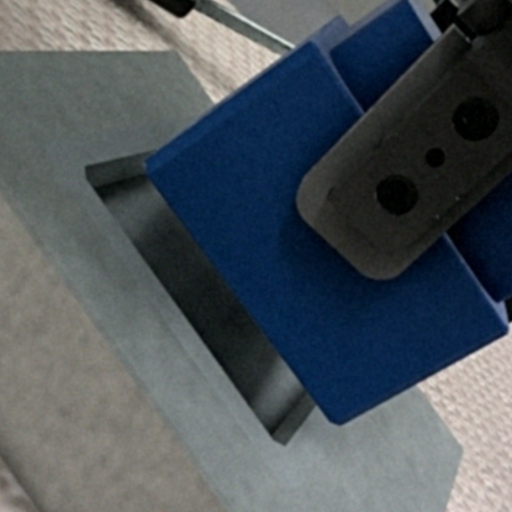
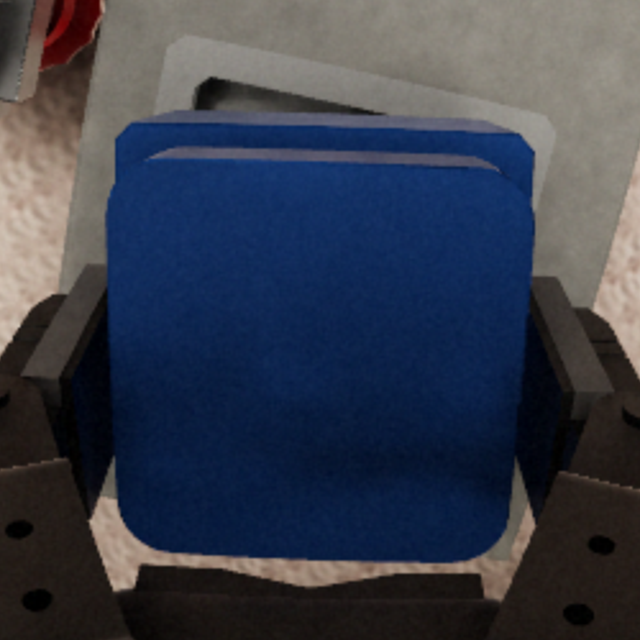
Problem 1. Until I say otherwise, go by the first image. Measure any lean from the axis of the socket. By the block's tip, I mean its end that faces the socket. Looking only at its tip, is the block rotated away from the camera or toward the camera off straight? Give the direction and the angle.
Toward the camera, 5°
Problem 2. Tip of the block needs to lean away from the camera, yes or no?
Yes
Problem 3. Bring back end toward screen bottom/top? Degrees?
Toward screen top, 3°
